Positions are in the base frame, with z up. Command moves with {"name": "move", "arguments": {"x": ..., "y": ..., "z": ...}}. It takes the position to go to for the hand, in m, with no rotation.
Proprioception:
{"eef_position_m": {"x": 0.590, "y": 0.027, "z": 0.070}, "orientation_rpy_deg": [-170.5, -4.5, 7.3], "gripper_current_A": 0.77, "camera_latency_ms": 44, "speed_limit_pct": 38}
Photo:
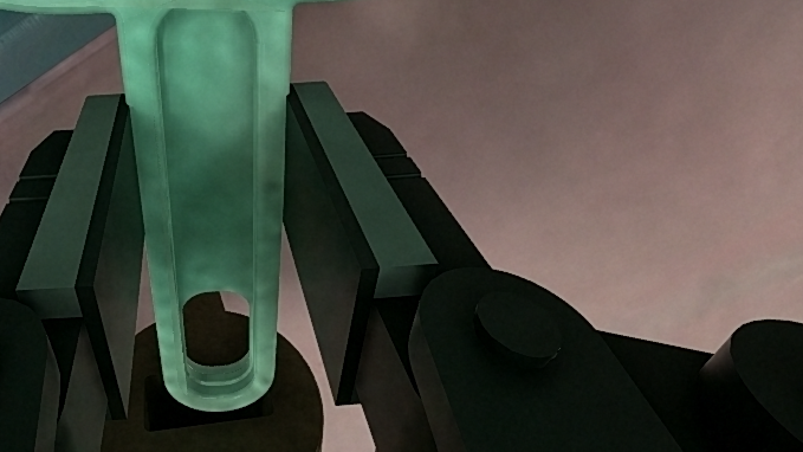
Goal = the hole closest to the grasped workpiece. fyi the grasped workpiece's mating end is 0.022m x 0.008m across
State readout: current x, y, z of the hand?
{"x": 0.590, "y": 0.027, "z": 0.070}
